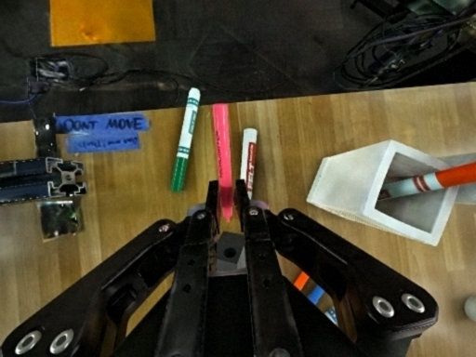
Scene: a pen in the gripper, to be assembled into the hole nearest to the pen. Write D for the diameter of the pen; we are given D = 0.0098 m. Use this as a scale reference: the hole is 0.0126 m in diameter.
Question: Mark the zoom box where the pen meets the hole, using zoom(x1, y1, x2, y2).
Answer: zoom(170, 180, 280, 290)
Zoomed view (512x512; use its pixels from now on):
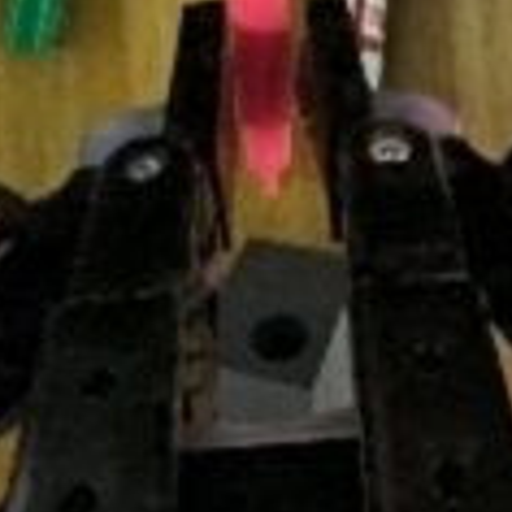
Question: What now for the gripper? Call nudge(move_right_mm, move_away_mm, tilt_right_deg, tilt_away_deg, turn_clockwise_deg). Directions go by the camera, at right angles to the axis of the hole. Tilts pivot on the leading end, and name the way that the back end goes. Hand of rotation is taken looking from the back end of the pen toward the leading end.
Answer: nudge(-0.3, 0.0, 0, 9, 0)
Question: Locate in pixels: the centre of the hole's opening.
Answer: (279,337)
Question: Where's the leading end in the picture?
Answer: (271,194)
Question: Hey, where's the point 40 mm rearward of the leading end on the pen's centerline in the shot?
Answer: (259,21)
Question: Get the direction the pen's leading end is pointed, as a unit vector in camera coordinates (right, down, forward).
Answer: [0.02, 0.87, 0.49]
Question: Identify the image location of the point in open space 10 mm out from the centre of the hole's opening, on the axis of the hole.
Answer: (277,300)
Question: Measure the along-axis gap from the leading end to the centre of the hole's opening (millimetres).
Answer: 36 mm
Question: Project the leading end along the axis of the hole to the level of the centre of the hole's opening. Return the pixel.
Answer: (281,337)
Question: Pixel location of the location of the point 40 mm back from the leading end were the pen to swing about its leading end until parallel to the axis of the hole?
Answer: (259,5)
